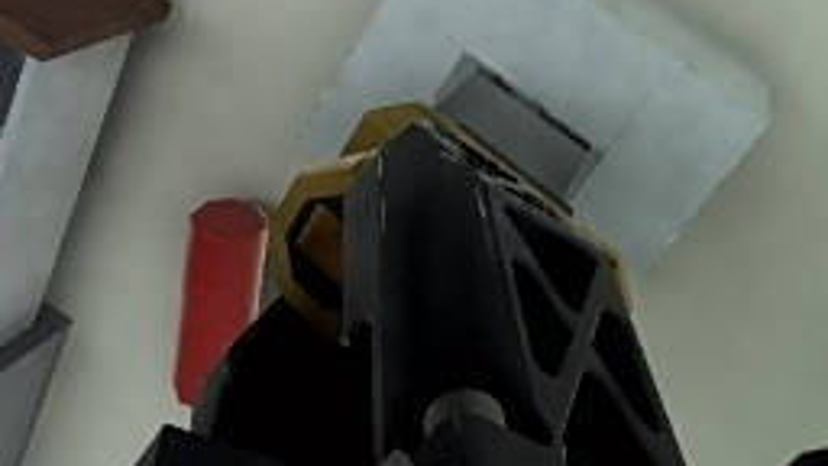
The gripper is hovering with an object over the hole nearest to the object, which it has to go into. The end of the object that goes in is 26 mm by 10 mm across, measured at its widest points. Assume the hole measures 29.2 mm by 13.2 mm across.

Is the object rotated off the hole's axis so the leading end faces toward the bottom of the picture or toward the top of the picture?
down
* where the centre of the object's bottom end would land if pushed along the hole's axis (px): (511, 175)
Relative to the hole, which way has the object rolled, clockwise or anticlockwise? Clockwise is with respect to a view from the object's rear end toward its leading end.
anticlockwise
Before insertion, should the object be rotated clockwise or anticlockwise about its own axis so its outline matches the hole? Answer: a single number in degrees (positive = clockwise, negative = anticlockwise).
3
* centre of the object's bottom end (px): (503, 186)
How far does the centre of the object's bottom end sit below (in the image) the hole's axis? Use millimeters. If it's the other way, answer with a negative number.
8.2
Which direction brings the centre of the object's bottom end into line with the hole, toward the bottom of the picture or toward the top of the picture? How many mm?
up, 8.2 mm
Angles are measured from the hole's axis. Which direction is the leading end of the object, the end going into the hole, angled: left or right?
right
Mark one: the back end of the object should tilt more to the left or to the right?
right
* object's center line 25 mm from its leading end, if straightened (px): (464, 242)
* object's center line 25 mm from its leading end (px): (442, 210)
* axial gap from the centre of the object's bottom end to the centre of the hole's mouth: 5.9 mm
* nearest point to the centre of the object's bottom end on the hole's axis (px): (504, 141)
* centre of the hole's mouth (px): (512, 131)
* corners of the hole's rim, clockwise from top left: (464, 52), (604, 152), (560, 211), (425, 112)
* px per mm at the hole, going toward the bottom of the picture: 5.3
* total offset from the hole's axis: 8.2 mm
